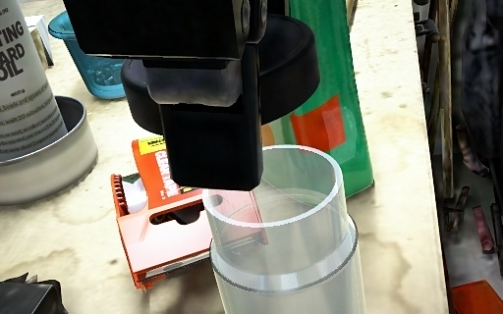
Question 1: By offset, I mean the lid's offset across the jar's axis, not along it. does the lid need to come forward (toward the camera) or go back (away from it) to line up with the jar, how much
forward, 1.5 mm
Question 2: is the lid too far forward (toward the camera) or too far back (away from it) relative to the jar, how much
too far back, 1.5 mm
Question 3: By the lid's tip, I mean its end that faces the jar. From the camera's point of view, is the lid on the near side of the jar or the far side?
The far side.
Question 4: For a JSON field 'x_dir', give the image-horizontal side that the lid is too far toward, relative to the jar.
left
